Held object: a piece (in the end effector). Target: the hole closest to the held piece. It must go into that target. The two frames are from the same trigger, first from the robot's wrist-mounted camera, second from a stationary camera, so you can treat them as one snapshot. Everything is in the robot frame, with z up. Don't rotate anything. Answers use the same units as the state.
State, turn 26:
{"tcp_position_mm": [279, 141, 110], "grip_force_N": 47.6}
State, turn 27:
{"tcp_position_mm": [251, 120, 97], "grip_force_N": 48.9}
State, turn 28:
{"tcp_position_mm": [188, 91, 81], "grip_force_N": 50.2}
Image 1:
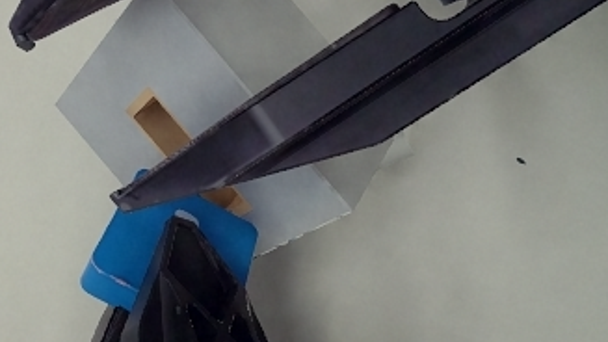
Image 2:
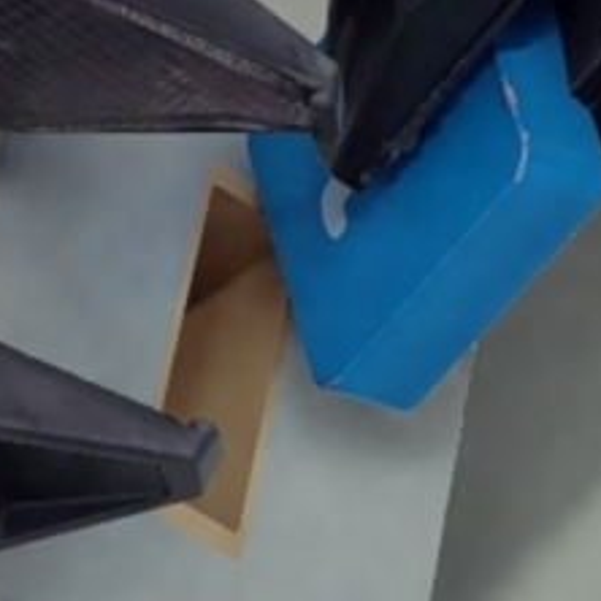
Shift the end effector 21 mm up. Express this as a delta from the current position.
[0, 0, 21]
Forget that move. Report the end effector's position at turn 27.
[251, 120, 97]
